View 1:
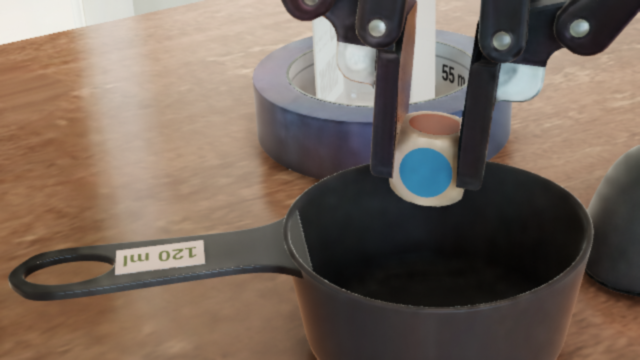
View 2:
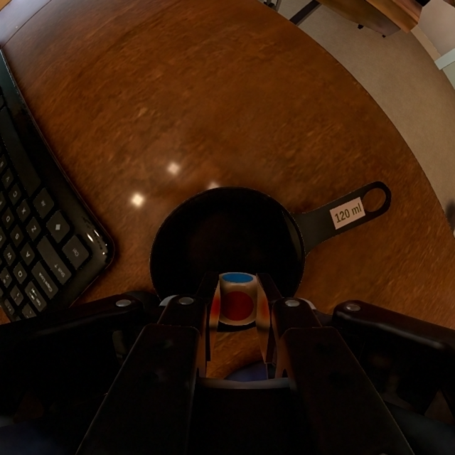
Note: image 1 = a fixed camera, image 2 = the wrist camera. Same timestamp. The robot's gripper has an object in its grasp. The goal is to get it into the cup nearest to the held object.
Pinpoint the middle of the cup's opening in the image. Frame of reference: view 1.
(436, 223)
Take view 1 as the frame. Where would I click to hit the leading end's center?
(427, 190)
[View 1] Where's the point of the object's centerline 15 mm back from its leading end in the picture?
(433, 144)
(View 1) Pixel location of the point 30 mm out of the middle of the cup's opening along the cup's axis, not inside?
(437, 127)
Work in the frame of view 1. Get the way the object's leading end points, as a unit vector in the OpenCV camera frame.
[-0.06, 0.89, 0.45]
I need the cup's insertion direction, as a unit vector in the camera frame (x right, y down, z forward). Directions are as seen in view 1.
[0.04, 0.88, 0.47]
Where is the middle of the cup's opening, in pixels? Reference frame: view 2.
(228, 264)
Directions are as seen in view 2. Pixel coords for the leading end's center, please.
(236, 290)
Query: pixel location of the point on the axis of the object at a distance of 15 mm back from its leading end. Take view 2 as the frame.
(236, 301)
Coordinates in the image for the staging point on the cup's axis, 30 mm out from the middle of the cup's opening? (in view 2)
(232, 279)
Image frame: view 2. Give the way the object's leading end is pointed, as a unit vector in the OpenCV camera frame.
[0.04, -0.09, 1.00]
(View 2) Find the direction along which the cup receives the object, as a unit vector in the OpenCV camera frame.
[-0.06, -0.04, 1.00]
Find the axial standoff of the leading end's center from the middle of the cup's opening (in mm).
3.0
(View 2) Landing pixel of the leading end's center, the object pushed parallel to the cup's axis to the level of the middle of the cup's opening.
(236, 288)
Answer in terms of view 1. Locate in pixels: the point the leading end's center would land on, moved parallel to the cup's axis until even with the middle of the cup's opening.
(427, 199)
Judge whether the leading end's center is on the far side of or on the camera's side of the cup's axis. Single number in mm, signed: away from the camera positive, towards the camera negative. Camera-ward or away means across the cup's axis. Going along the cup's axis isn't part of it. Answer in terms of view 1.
13.8
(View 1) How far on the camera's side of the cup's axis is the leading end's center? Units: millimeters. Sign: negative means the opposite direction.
-13.8
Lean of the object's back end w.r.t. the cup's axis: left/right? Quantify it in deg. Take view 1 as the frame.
6° right
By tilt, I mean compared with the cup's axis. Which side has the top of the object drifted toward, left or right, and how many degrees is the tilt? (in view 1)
Right, 6°
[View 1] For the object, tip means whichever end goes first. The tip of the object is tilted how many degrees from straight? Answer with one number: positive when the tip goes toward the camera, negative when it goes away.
+2°
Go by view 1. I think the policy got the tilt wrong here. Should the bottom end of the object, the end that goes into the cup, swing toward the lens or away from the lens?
away
